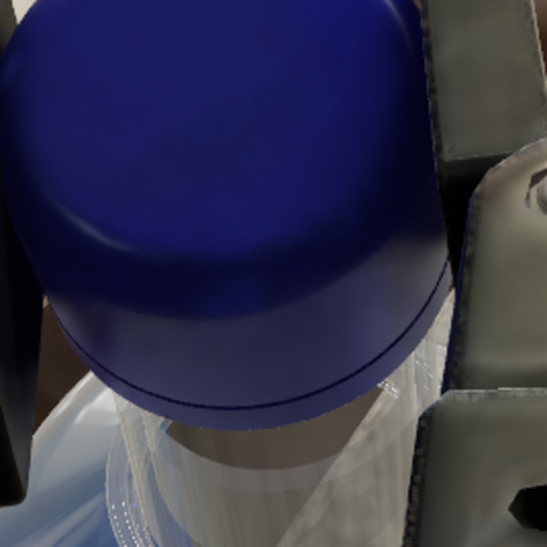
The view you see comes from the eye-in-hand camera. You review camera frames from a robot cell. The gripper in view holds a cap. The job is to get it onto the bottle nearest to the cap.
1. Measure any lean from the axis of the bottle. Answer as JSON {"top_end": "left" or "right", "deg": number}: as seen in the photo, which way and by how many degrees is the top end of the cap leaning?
{"top_end": "left", "deg": 3}

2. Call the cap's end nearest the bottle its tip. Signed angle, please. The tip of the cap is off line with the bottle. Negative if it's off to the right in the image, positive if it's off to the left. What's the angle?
-3°

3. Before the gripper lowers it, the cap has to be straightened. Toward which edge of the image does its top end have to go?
Right

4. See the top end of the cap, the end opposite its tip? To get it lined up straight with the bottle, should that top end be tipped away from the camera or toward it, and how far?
Away from the camera, 5 degrees.
